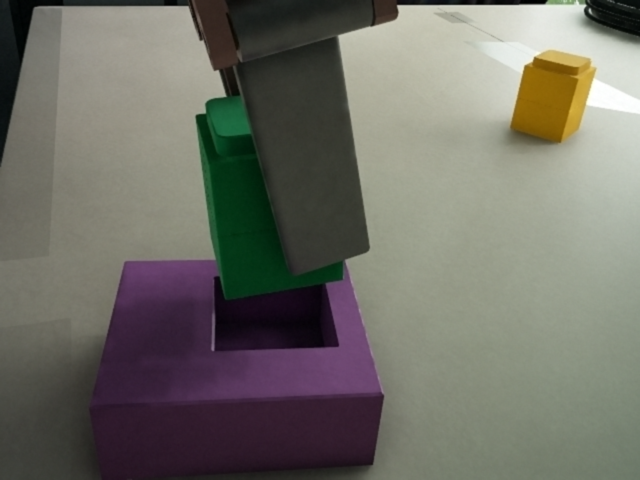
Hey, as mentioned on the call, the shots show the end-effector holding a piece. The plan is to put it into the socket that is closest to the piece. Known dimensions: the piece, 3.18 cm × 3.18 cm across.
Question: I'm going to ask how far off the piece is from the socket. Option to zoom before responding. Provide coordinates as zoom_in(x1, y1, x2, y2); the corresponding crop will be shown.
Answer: zoom_in(180, 180, 400, 400)
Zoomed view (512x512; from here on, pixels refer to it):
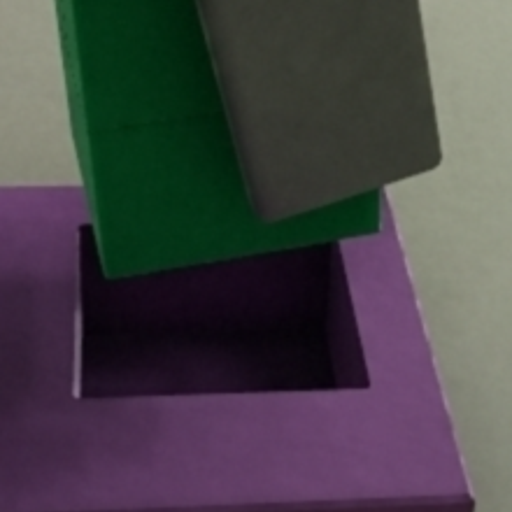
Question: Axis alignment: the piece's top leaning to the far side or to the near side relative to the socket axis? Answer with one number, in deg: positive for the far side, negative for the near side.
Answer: 0
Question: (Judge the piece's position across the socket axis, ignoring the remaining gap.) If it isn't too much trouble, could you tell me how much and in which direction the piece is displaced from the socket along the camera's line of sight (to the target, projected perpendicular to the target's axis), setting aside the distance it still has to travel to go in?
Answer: 6.4 mm away from the camera
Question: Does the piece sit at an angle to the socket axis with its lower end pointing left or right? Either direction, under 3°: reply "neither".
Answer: Right
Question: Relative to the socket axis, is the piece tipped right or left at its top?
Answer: Left
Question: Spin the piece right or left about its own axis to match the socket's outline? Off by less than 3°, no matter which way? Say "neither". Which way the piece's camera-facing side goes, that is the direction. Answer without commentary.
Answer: Left
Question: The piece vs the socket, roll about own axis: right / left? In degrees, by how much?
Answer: 8° right
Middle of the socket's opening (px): x=215, y=301
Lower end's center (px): x=218, y=180
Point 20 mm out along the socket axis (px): x=219, y=163
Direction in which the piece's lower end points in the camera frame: [0.02, 0.84, 0.54]
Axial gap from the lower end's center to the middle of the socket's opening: 13.4 mm
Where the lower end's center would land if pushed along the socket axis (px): x=215, y=269
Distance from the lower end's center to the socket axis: 6.4 mm
